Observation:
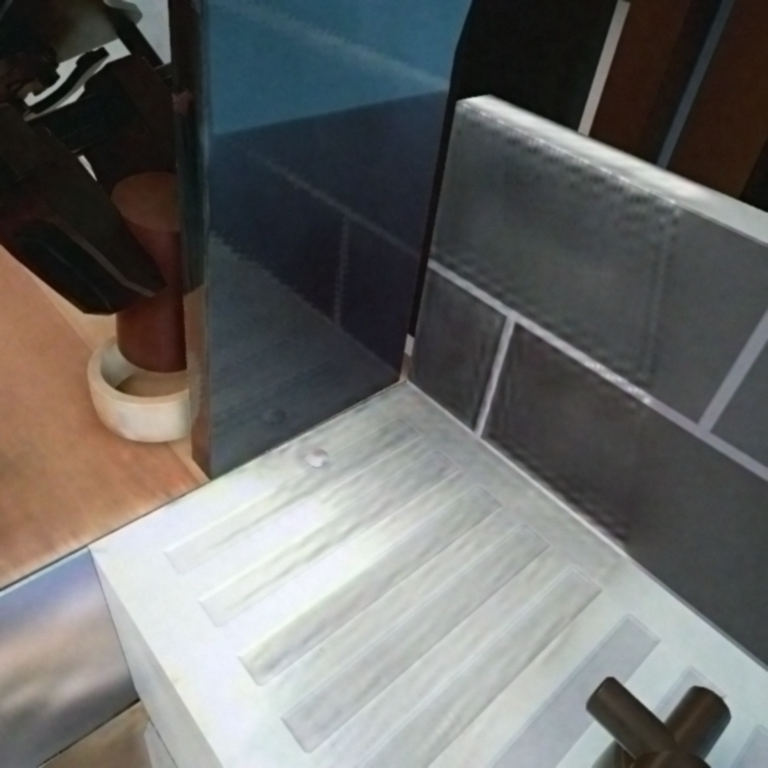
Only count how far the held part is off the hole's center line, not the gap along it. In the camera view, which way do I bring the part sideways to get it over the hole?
To the left
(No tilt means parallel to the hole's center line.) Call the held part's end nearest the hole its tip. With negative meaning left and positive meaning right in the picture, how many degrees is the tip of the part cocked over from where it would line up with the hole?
-7°
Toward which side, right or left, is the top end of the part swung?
right
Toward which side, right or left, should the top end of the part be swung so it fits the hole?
left
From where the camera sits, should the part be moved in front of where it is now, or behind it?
in front
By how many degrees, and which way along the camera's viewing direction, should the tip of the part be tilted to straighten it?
8° toward the camera
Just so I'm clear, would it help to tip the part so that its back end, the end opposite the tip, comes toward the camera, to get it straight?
No
